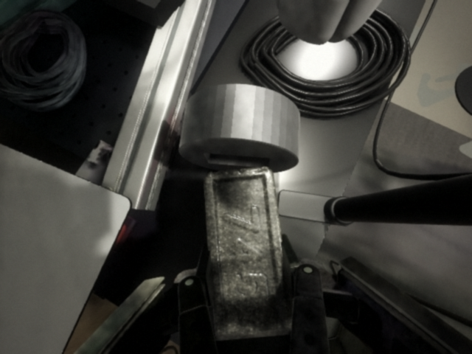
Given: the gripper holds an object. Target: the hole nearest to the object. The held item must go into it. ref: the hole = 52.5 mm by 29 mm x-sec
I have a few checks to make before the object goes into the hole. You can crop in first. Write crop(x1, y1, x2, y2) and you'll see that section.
crop(100, 74, 380, 354)
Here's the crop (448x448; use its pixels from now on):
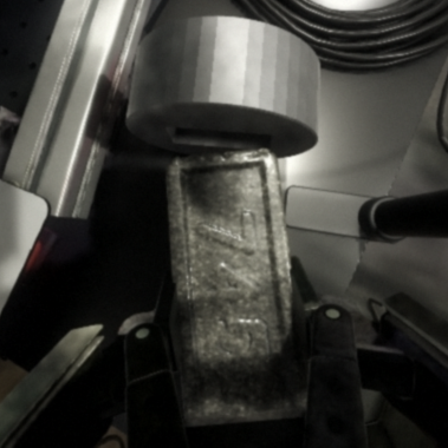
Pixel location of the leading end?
(220, 156)
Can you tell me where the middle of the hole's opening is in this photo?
(220, 139)
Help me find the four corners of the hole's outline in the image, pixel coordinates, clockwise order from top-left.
(163, 126), (277, 135), (270, 150), (173, 143)
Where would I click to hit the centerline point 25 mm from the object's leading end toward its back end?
(225, 207)
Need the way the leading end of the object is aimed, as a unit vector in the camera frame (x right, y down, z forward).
[-0.10, -0.97, 0.20]
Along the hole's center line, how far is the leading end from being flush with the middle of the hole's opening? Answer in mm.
8.9 mm
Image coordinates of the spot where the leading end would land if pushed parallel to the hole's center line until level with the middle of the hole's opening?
(221, 138)
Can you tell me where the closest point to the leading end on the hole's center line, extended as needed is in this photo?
(219, 157)
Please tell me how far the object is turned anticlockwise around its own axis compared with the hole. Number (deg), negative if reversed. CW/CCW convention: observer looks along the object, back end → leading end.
1
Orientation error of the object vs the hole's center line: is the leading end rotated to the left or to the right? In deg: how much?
11° left
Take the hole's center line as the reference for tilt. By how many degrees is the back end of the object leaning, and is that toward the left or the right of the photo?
11°, toward the right.
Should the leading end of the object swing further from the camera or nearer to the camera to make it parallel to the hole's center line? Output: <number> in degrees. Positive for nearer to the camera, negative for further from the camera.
0
